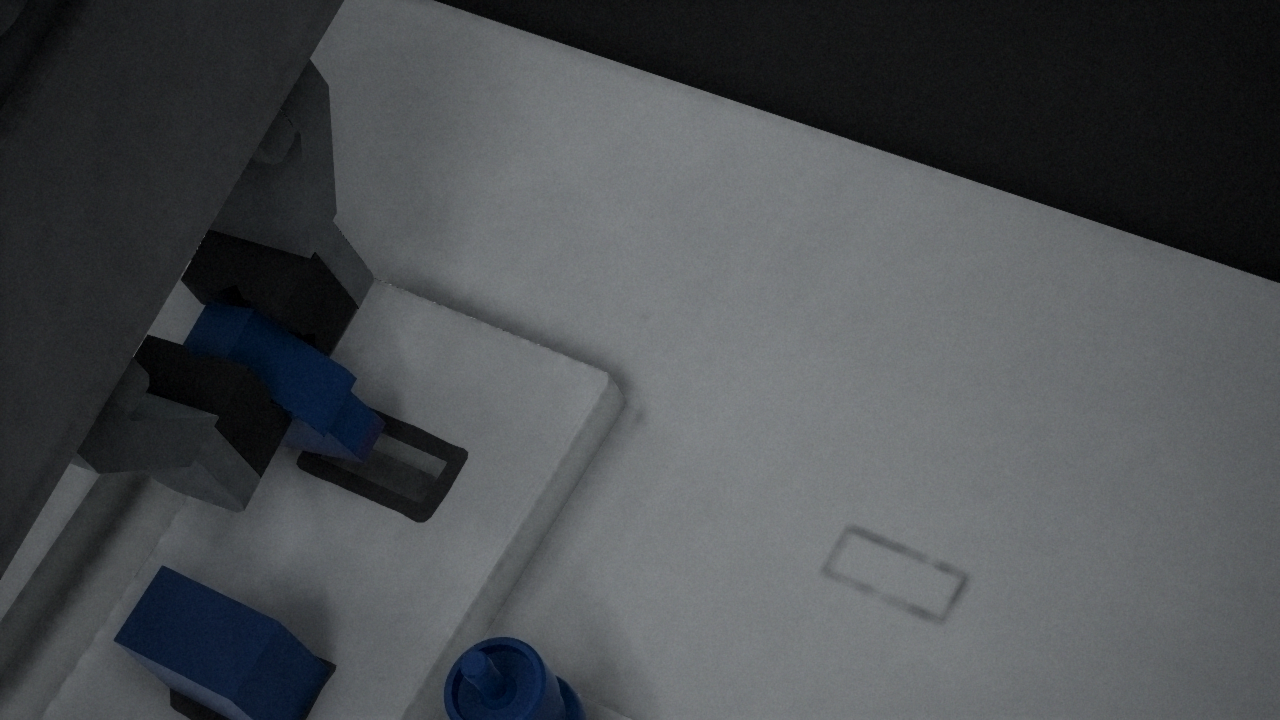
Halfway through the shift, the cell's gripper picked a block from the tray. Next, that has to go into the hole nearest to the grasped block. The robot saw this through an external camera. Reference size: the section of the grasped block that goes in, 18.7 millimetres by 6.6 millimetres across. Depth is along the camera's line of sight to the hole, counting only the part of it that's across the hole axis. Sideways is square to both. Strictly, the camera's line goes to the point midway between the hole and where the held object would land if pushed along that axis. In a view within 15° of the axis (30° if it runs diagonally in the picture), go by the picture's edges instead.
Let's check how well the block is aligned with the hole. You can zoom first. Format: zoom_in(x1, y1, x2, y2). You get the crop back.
zoom_in(140, 160, 560, 580)
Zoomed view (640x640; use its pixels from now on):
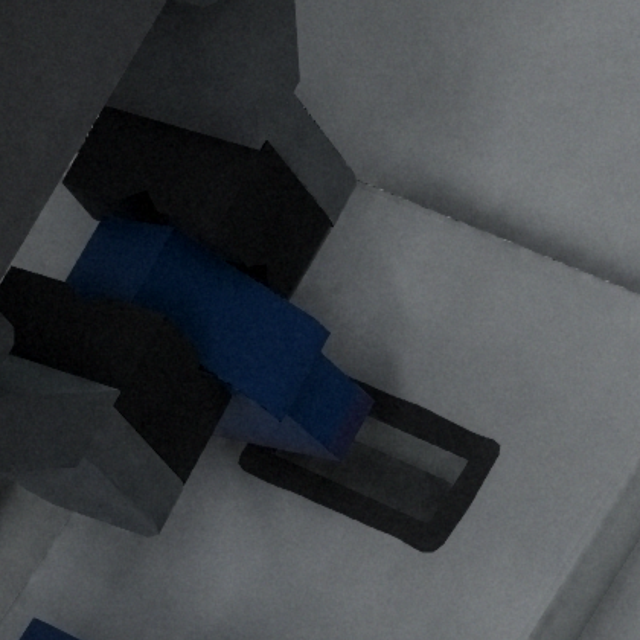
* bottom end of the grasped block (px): (290, 417)

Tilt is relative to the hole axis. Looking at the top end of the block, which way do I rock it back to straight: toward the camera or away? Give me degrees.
Toward the camera, 14°

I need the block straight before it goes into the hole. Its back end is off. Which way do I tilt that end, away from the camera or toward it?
Toward the camera.

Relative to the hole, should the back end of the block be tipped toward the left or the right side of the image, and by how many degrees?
Toward the right side, 7 degrees

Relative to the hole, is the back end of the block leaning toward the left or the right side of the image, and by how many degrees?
Toward the left side, 7 degrees
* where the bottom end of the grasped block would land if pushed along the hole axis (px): (306, 436)
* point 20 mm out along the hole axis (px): (284, 352)

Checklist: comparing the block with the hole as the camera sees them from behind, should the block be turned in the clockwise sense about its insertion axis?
Yes
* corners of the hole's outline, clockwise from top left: (311, 386), (471, 458), (428, 525), (268, 452)
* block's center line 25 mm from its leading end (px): (124, 273)

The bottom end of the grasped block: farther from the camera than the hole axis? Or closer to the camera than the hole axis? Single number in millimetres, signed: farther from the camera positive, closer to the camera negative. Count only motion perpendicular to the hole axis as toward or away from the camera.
6.3

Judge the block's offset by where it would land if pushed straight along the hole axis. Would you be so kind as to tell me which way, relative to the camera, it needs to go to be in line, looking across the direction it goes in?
Toward the camera
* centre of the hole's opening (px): (368, 455)
